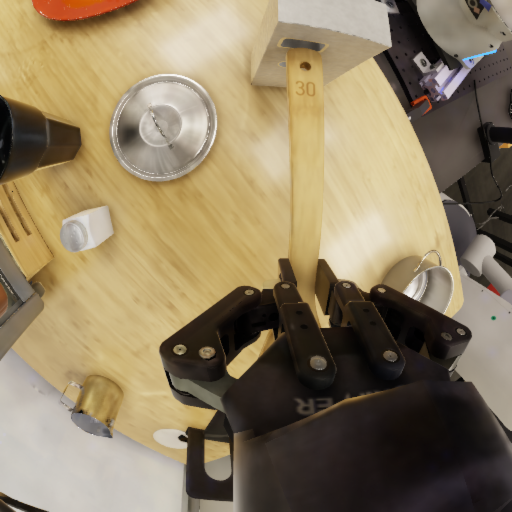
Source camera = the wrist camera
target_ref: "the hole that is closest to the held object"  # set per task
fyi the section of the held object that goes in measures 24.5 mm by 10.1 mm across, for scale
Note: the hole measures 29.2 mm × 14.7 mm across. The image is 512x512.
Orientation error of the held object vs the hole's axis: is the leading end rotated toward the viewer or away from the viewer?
Away

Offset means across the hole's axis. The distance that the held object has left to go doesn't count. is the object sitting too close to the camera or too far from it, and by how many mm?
too far from the camera, 3.8 mm

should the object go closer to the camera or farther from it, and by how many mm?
closer to the camera, 3.8 mm

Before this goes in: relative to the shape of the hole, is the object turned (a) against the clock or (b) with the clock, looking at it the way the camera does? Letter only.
a
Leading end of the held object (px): (303, 50)
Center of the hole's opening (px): (302, 45)
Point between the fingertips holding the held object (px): (300, 270)
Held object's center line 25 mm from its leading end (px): (304, 79)
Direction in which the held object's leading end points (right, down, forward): [0.01, -0.98, -0.22]
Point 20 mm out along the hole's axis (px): (303, 69)
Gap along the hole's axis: 2.5 mm
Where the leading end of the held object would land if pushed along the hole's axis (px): (303, 47)
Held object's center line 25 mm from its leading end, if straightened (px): (303, 80)
